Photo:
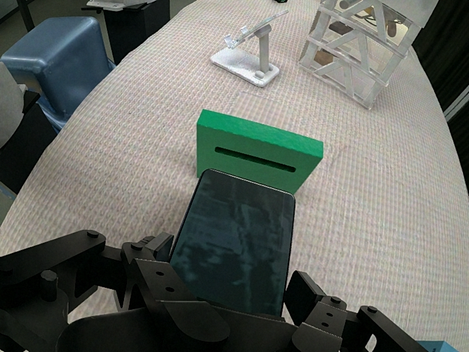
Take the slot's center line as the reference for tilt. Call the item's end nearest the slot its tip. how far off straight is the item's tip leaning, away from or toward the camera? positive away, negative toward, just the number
+9°

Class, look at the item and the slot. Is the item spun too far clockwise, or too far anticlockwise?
clockwise

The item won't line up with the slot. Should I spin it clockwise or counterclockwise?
Spin it 2° counterclockwise.

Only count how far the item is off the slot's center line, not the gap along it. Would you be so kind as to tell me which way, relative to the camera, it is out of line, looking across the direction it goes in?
Toward the camera

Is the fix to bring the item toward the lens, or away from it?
Away from the lens, 17.1 mm.

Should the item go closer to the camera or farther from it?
Farther
